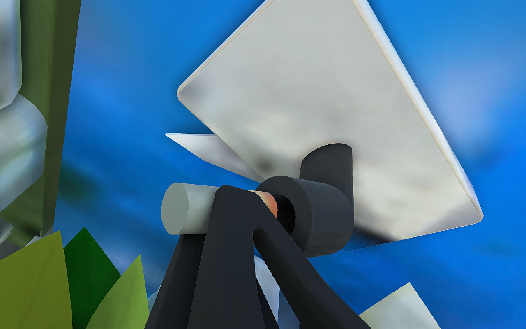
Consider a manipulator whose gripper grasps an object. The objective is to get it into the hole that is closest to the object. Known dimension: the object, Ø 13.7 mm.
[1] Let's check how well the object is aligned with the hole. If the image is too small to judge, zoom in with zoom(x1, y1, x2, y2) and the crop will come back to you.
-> zoom(140, 90, 340, 290)
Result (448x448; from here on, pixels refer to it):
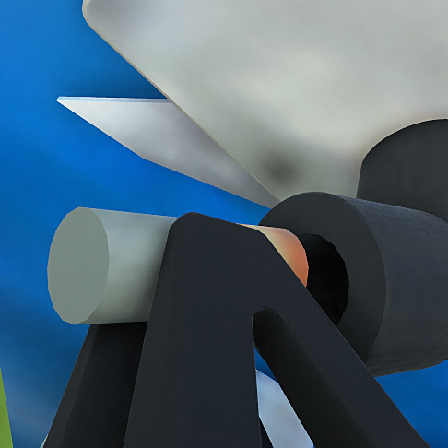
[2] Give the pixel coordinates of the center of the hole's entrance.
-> [305, 286]
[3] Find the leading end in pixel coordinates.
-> [274, 270]
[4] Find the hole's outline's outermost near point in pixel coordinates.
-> [349, 287]
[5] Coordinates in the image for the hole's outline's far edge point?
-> [266, 285]
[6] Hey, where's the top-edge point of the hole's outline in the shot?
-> [306, 232]
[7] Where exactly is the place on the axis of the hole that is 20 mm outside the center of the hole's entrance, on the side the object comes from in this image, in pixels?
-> [223, 285]
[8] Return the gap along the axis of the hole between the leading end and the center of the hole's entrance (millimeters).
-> 12
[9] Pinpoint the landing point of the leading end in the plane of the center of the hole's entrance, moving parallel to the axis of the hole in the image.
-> [321, 272]
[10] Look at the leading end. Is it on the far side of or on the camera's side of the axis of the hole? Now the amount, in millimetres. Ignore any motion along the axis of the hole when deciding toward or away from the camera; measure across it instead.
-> 4 mm to the camera's side
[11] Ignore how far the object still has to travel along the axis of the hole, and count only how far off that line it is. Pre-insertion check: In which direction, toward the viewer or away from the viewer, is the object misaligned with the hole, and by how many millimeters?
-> Toward the viewer, 4 mm
